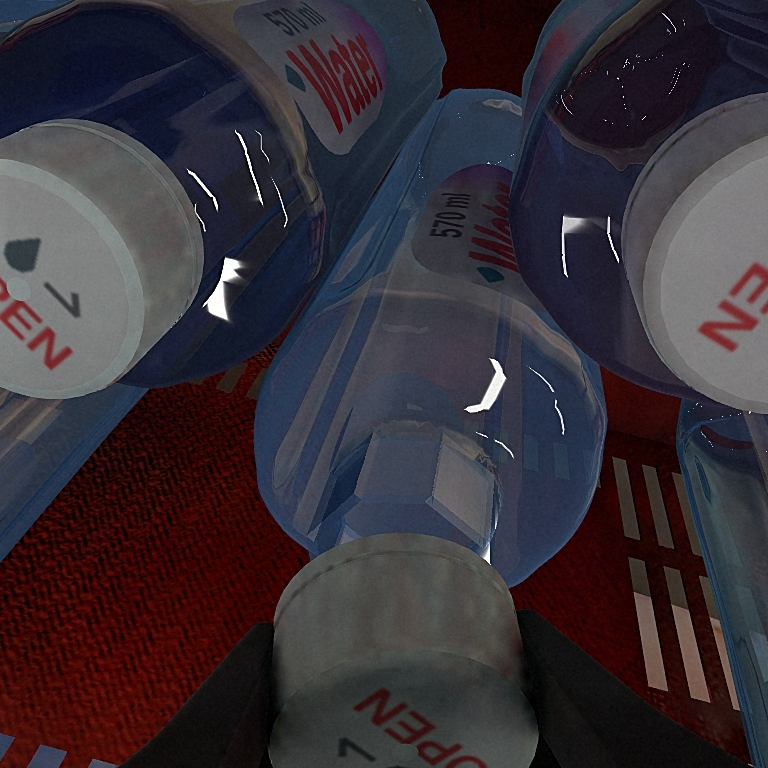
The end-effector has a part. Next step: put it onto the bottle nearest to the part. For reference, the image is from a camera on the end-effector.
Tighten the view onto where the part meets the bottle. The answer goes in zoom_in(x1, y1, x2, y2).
zoom_in(260, 348, 680, 768)
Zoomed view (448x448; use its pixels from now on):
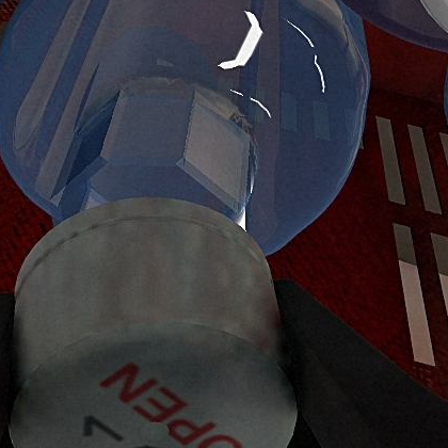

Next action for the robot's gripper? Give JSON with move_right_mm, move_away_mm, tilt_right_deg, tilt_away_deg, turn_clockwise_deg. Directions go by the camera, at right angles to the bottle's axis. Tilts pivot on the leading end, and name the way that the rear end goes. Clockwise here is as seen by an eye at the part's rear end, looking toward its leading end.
{"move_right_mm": -1.0, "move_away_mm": -4.7, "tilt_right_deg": -12, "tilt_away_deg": 1, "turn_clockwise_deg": 0}

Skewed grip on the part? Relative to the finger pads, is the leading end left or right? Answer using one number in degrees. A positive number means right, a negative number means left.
-0.5
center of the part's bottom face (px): (143, 296)
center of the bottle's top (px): (148, 235)
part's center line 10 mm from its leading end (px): (148, 359)
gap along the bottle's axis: 5.8 mm
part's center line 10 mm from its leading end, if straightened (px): (131, 358)
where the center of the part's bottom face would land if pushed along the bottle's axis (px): (150, 264)
